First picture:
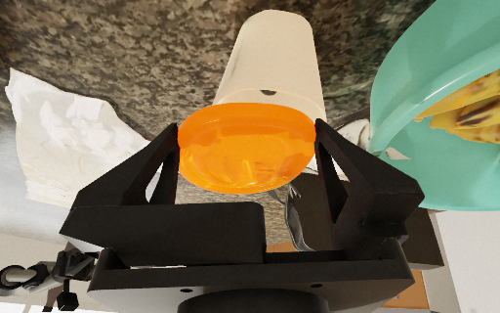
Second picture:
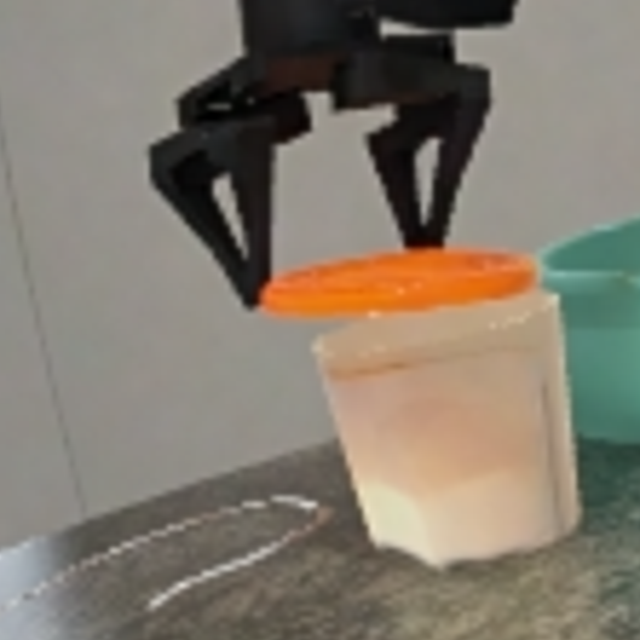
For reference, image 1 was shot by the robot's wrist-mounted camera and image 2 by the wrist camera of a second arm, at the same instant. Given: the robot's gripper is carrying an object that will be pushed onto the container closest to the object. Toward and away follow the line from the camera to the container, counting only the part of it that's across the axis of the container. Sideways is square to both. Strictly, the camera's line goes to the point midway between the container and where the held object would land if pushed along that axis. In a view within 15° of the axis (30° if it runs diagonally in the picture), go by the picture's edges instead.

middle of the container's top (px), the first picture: (260, 142)
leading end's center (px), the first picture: (242, 155)
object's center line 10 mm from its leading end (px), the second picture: (397, 269)

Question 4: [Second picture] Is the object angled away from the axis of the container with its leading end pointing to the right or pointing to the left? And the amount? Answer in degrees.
left, 8°

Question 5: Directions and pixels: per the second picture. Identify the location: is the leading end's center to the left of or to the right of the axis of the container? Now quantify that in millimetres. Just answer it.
left, 12.8 mm

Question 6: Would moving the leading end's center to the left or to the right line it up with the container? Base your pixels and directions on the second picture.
right
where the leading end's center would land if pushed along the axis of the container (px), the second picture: (403, 329)

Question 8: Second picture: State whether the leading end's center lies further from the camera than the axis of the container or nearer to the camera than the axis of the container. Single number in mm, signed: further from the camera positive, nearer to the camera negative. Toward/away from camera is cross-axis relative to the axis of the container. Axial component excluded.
-4.4

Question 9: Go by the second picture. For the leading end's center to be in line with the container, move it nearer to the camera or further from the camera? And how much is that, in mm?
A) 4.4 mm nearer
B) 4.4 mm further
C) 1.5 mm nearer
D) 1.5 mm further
B

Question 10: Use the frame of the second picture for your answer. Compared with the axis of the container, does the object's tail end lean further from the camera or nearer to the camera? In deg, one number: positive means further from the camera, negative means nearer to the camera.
1
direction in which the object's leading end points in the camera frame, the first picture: [-0.03, -0.90, 0.44]
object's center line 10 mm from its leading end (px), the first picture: (242, 167)
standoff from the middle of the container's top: 15.8 mm
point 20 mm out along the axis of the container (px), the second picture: (427, 273)
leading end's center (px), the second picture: (397, 292)
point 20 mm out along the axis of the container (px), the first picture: (258, 163)
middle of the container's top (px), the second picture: (434, 319)
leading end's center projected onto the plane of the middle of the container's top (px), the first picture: (244, 138)
